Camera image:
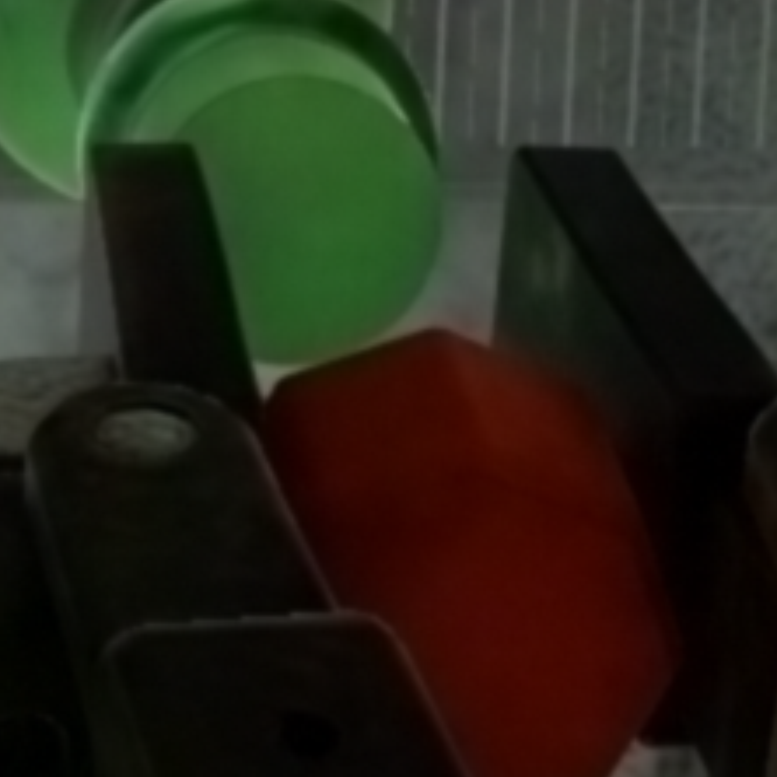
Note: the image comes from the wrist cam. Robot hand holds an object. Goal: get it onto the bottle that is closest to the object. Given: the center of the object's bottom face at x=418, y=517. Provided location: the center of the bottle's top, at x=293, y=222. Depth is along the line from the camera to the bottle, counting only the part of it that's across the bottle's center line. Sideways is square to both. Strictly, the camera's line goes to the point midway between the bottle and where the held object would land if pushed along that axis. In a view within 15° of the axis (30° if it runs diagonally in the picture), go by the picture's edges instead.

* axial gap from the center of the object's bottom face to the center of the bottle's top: 37.0 mm
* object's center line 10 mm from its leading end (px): x=454, y=622
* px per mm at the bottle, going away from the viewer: 13.3
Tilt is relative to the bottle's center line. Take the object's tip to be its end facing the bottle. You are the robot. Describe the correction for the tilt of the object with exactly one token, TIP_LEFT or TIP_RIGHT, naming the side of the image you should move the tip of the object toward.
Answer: TIP_LEFT
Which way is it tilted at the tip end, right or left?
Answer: right
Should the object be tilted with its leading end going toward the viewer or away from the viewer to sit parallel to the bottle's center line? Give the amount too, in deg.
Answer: 9.3° away
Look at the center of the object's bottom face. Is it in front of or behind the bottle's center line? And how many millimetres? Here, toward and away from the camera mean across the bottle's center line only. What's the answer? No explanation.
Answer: 6.8 mm behind
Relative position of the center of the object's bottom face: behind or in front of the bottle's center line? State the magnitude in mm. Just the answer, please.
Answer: 6.8 mm behind
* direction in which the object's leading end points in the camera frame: [-0.03, -0.33, 0.94]
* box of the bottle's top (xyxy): [144, 74, 443, 369]
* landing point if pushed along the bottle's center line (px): x=313, y=315
